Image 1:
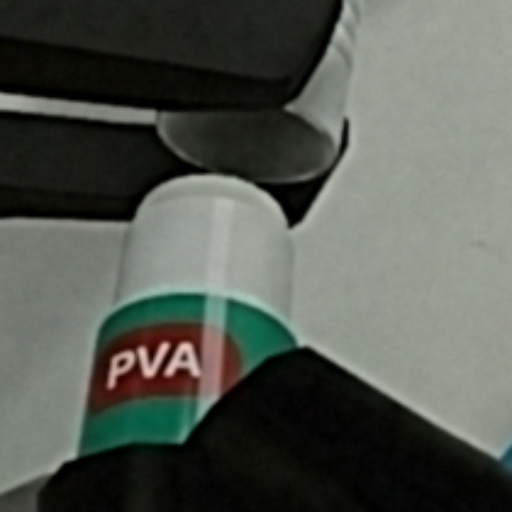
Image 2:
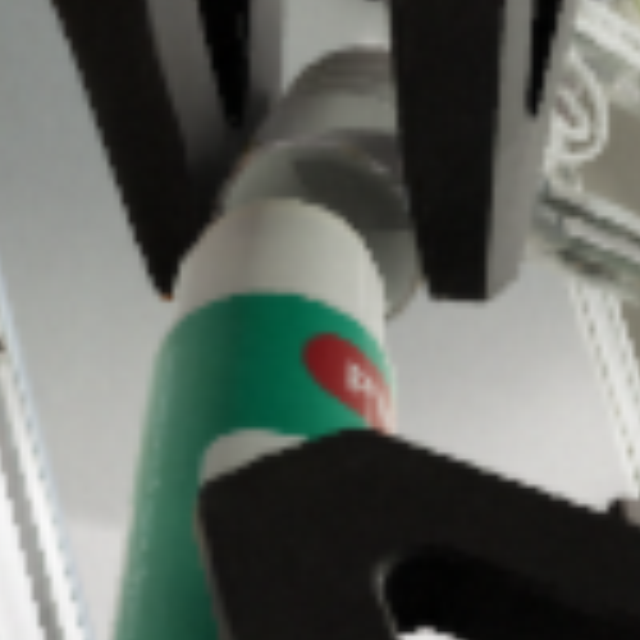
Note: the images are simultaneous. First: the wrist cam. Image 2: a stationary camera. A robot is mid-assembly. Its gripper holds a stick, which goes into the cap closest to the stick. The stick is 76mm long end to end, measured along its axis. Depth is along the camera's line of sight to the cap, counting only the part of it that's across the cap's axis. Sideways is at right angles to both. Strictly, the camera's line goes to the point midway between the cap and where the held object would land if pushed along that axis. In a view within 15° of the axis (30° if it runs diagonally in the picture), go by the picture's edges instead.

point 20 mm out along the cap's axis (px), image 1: (210, 313)
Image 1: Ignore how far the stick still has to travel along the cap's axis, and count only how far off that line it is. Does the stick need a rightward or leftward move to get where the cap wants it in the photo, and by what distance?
Rightward, 1.7 mm
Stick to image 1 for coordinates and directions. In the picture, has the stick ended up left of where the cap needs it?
Yes
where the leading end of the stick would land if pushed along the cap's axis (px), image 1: (230, 138)
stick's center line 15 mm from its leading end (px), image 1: (199, 342)
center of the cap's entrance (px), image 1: (246, 139)
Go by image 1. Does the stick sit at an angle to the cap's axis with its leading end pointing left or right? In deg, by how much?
left, 5 deg
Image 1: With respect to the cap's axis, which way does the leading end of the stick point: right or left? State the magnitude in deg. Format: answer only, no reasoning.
left, 5 deg
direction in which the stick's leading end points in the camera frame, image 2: [0.01, -0.70, 0.71]
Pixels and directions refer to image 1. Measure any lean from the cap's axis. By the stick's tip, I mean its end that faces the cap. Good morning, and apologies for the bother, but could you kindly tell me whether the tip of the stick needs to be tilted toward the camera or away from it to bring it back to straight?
Toward
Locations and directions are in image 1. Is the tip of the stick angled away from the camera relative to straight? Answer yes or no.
yes
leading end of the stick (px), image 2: (282, 274)
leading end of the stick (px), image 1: (212, 221)
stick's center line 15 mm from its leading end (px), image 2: (273, 384)
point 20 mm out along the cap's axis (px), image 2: (250, 353)
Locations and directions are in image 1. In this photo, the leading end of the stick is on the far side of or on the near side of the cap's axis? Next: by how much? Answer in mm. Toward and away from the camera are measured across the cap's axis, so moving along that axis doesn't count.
far side, 0.5 mm
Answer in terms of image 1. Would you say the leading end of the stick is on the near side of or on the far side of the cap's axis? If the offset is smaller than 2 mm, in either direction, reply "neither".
neither
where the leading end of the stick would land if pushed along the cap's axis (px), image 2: (315, 220)
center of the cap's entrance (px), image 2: (320, 238)
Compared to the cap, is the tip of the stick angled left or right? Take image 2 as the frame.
Left.
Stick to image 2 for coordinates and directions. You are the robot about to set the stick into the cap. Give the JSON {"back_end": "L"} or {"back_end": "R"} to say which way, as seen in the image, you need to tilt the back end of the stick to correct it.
{"back_end": "L"}
